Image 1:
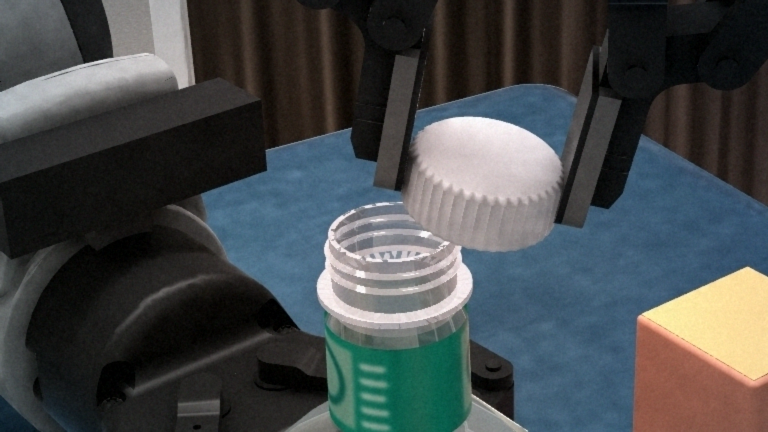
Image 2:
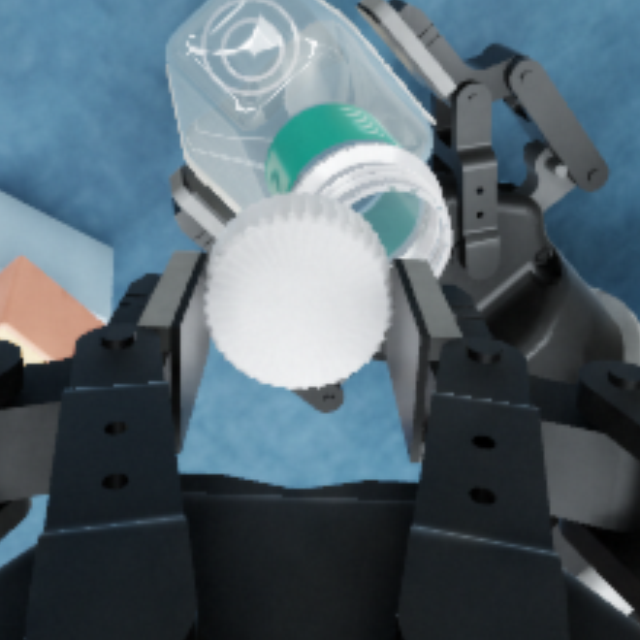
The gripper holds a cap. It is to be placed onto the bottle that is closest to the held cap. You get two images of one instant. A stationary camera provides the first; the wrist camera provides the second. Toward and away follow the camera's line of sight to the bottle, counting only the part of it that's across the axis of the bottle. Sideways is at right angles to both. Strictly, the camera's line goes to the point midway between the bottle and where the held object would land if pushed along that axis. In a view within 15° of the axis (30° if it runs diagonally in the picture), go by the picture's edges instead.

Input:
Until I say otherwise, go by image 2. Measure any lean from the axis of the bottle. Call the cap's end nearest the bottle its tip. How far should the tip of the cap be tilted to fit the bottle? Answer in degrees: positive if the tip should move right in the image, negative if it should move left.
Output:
-8°
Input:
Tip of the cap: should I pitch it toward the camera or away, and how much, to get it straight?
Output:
Toward, 11°
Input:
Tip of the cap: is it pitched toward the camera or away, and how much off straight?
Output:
Away, 11°
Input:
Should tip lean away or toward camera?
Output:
toward
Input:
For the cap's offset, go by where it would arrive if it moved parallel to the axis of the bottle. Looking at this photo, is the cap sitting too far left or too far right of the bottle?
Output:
It's sitting too far left.
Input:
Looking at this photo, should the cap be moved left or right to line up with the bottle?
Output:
It should be moved right.
